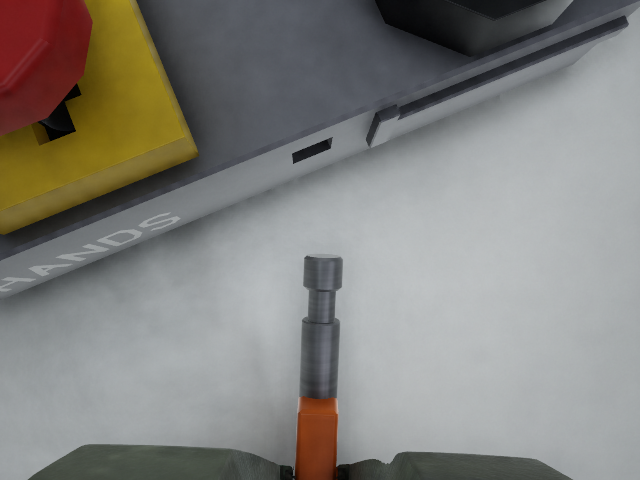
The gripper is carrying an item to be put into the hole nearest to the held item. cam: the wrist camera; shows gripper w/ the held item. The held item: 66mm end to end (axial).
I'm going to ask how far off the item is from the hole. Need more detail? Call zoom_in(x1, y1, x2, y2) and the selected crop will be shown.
zoom_in(150, 60, 530, 440)
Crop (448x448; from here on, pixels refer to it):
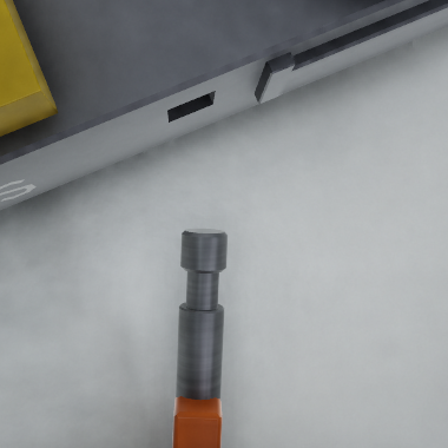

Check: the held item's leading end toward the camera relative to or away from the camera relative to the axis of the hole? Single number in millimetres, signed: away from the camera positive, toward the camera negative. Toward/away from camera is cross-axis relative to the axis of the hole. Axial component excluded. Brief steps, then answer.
Leading end at (204, 230), hole at (191, 106)
Gap along the axis ≈ 22.8 mm
Pushed straight in, it lands at (154, 110)
Its miss has a component of 11.0 px toward the camera
Scale that way ≈ 1.31 px/mm
Offset = 11.0 / 1.31 = 8.4 mm
Final answer: -8.4

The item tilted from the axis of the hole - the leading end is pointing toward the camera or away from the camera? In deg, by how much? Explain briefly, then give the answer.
If it were straight, the item would be seen about 87° from end-on
It's seen about 97° from end-on
Its back end leans 97 - 87 = 10° away from the camera, so its leading end points toward the camera
Final answer: toward, 10°

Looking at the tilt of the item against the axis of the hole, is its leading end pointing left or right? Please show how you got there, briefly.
Leading end at (204, 230)
30 mm back along its center line: (197, 399)
If it were straight, that would be at (274, 394)
The difference has a component of 74.4 px left
At about 5.78 px/mm, that's 74.4 / 5.78 = 12.9 mm
Its back end leans asin(12.9 / 30) = 25° that way, so its leading end points right
Final answer: right

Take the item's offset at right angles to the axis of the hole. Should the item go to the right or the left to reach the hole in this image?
The right

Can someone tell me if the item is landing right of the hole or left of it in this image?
It's landing left of it.
